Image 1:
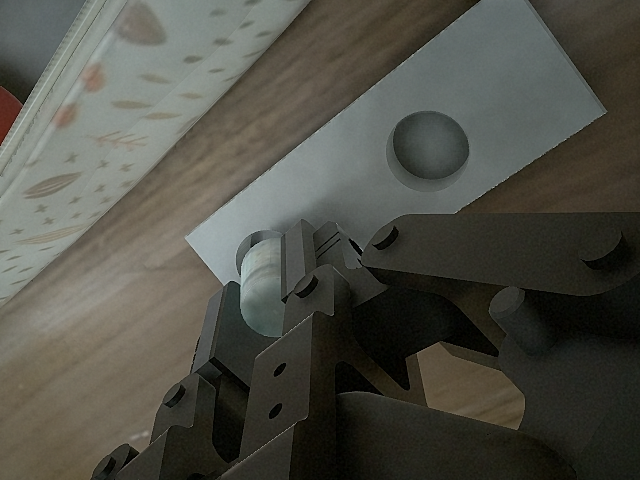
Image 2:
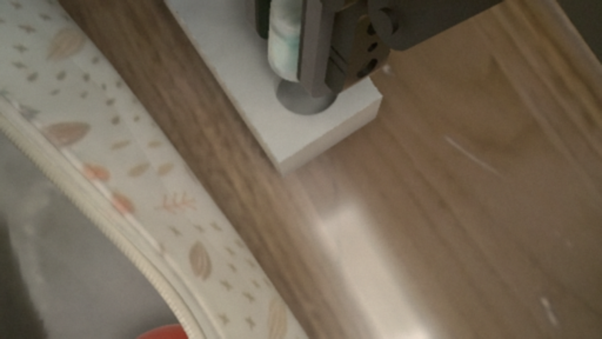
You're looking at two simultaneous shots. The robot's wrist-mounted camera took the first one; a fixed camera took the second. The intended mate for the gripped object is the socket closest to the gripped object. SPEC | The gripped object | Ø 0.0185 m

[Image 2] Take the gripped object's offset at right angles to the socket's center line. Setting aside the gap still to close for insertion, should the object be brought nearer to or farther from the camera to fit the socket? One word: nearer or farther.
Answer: nearer

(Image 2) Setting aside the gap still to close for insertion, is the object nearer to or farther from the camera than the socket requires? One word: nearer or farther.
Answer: farther

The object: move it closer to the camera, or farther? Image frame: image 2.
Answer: Closer

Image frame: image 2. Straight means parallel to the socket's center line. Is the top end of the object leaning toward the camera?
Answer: No

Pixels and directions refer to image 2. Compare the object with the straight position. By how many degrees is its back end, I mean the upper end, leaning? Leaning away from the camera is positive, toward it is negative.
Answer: +16°

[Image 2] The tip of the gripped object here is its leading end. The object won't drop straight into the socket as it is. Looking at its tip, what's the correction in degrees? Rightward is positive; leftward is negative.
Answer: +3°

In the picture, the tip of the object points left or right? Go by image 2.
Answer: left

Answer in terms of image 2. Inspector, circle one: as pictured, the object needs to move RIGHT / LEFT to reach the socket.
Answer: Right

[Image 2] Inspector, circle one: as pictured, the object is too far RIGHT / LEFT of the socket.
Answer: Left
